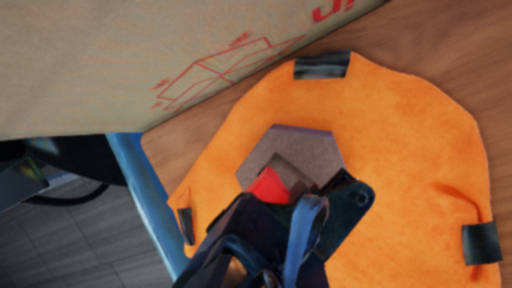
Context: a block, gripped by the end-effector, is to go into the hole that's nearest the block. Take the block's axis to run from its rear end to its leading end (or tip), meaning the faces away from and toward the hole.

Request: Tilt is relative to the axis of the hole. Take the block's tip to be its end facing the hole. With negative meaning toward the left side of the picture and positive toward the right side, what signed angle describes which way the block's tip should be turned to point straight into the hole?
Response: +6°
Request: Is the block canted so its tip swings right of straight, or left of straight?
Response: Left
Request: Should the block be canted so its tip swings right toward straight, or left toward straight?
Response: Right
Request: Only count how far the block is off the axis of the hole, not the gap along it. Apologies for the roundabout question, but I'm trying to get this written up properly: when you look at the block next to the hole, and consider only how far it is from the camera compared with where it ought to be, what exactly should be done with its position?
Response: Move it closer to the camera
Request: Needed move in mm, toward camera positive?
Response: 5 mm
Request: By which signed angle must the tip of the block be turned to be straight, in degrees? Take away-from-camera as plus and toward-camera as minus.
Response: -9°
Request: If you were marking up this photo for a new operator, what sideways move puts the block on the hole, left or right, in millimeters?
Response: Right, 3 mm
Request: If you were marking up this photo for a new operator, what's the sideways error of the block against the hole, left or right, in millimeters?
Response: Left, 3 mm
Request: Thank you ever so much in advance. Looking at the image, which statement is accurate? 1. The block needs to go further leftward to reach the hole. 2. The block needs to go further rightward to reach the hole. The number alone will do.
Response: 2
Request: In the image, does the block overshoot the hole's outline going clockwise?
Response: Yes.
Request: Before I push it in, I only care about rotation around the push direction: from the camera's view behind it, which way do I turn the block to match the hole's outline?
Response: Counterclockwise
